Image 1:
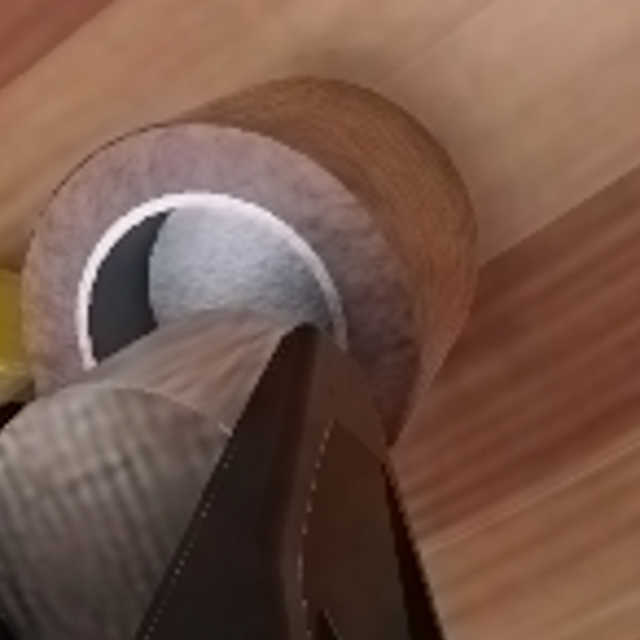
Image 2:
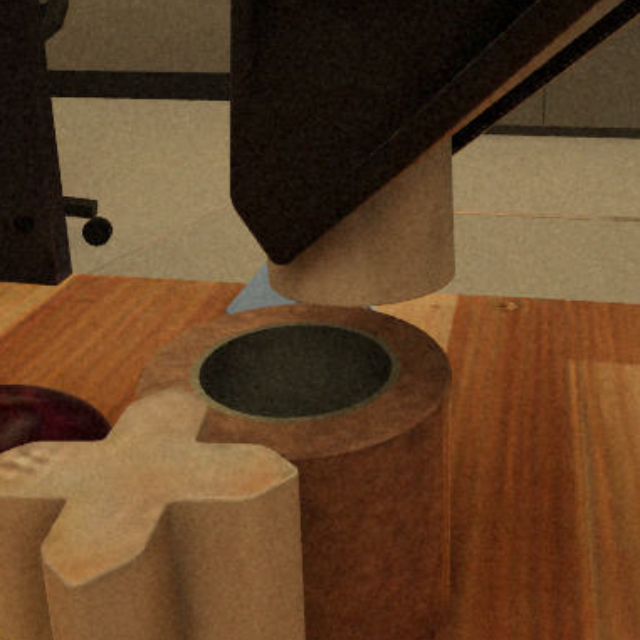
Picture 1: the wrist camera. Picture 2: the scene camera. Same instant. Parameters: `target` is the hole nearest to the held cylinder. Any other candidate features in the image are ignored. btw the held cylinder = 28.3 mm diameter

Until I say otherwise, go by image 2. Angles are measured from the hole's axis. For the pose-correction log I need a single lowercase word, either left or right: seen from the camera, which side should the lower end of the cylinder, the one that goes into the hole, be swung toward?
left
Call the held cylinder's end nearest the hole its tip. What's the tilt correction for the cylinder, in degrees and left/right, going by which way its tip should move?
2° left
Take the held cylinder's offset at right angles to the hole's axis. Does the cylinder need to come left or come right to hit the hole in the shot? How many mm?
Left, 11 mm
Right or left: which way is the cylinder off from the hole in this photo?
It's off to the right.
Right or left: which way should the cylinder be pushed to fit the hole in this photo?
It should be pushed to the left.
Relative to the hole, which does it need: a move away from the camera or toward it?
toward
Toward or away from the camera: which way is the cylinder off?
Away from the camera
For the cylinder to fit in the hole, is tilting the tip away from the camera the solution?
Yes
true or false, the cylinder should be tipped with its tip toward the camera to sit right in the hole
false
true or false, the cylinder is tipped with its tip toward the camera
true
